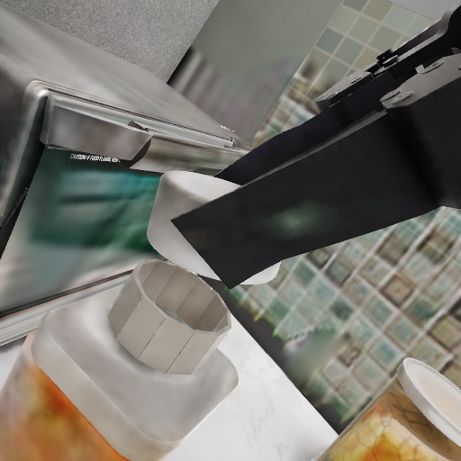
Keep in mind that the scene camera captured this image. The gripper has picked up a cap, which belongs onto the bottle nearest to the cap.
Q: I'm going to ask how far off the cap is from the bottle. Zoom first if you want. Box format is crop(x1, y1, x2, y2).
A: crop(90, 180, 360, 450)
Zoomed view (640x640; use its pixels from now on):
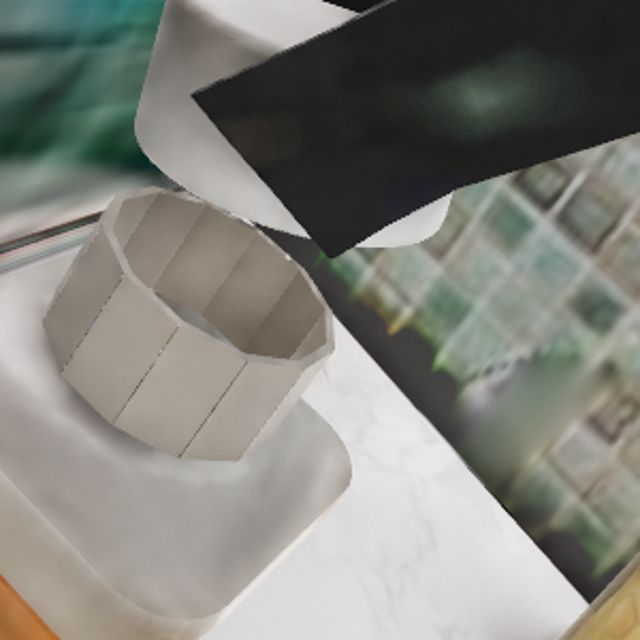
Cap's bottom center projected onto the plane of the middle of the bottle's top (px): (223, 271)
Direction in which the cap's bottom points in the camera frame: [-0.31, 0.91, 0.27]
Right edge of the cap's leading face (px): (439, 229)
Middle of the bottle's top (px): (224, 271)
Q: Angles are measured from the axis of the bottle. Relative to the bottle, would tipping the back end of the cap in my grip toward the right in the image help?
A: Yes
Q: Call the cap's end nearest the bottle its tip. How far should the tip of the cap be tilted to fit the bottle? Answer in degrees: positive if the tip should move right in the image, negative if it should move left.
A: -15°
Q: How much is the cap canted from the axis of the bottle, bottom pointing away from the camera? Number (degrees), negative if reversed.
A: 0
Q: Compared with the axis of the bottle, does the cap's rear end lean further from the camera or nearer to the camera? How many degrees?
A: 0°
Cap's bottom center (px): (288, 174)
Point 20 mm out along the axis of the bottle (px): (301, 158)
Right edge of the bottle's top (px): (335, 347)
